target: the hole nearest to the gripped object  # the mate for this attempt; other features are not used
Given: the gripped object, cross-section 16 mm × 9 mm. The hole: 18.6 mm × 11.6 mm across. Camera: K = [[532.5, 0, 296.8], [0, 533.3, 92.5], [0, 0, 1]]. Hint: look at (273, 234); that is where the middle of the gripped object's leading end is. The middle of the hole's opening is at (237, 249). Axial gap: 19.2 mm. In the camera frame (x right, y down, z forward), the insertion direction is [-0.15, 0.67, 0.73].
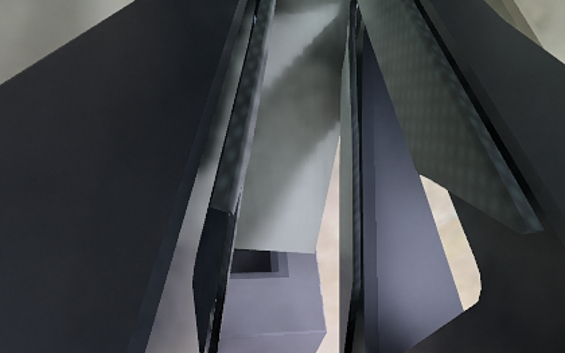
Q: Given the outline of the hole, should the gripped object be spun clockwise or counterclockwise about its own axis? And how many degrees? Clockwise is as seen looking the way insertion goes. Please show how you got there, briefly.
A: Across its leading end, its midline runs from (234, 231) to (313, 236)
Matched to the hole, that would run from (234, 234) to (312, 234)
So it's rolled about 5° clockwise
Answer: 5° counterclockwise

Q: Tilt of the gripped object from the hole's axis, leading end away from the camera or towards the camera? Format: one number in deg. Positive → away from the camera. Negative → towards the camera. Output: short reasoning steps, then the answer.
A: If it were straight, the gripped object would be seen about 28° from end-on
It's seen about 46° from end-on
Its rear end leans 46 - 28 = 18° away from the camera, so its leading end points towards the camera
Answer: -18

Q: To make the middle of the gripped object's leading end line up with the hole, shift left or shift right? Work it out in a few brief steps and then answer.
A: Leading end at (273, 234), hole at (237, 249)
Gap along the axis ≈ 19.2 mm
Pushed straight in, it lands at (264, 274)
Its miss has a component of 30.7 px right
Scale that way ≈ 4.34 px/mm
Offset = 30.7 / 4.34 = 7.1 mm
Answer: left

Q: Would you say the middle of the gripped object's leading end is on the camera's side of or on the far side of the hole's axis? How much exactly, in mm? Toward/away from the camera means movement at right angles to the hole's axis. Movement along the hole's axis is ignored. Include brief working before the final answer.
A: Leading end at (273, 234), hole at (237, 249)
Gap along the axis ≈ 19.2 mm
Pushed straight in, it lands at (264, 274)
Its miss has a component of 20.5 px towards the camera
Scale that way ≈ 4.13 px/mm
Offset = 20.5 / 4.13 = 5.0 mm
Answer: 5.0 mm to the camera's side

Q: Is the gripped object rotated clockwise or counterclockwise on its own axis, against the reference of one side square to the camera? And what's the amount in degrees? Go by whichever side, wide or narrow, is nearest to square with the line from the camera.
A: 7° counterclockwise

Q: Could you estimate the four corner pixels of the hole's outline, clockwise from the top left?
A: (198, 227), (275, 225), (279, 271), (196, 274)

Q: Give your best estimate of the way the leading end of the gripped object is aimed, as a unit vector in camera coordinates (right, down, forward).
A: [-0.14, 0.86, 0.48]

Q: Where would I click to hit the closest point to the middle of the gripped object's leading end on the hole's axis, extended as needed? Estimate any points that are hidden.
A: (243, 206)
